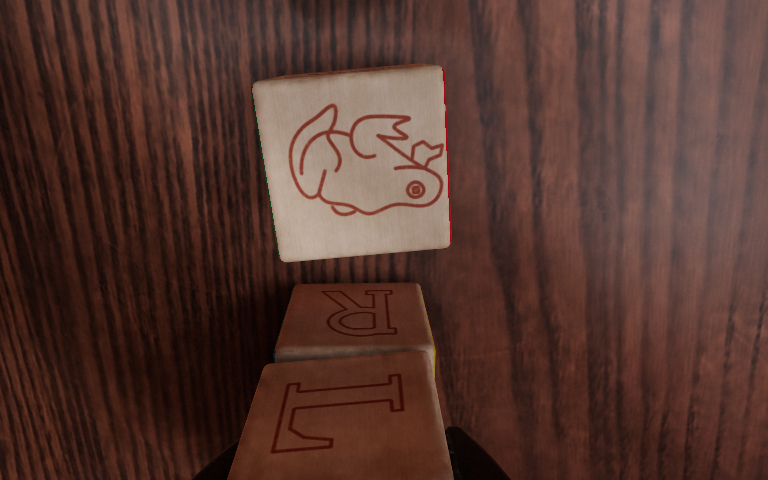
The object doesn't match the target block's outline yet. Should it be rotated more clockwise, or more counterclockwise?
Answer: It should be rotated more clockwise.
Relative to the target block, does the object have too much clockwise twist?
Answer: No.
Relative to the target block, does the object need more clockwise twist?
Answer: Yes.
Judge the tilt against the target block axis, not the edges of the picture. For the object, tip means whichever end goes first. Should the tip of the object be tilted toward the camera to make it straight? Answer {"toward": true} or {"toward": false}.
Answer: {"toward": false}
